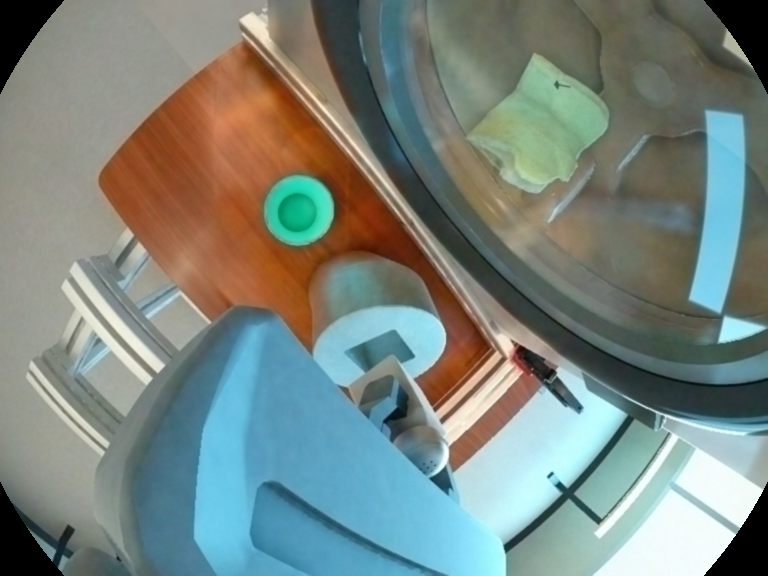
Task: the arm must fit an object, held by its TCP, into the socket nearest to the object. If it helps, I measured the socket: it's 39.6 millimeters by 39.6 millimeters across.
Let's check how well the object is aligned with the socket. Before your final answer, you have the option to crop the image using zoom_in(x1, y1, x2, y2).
zoom_in(270, 280, 560, 570)
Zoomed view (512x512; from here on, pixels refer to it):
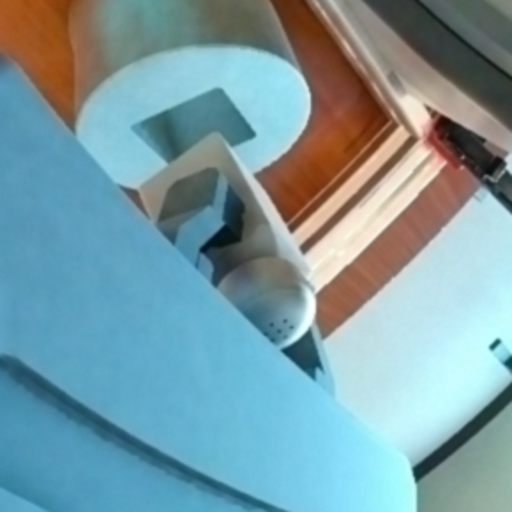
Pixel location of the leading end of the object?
(203,191)
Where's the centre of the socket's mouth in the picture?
(196,132)
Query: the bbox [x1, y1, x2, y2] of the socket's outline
[127, 85, 258, 170]
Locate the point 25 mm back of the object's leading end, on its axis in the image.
(221,226)
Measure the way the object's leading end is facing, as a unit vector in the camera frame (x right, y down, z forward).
[-0.23, -0.16, 0.96]
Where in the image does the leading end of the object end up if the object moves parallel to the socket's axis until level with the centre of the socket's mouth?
(191,133)
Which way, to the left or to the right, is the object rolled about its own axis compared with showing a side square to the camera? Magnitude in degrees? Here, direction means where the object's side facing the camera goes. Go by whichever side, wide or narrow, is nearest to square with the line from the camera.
Left, 11 degrees
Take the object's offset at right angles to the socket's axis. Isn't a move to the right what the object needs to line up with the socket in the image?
Yes
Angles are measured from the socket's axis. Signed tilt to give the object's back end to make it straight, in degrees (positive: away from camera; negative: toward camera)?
+29°
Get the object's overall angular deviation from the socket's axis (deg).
30 degrees
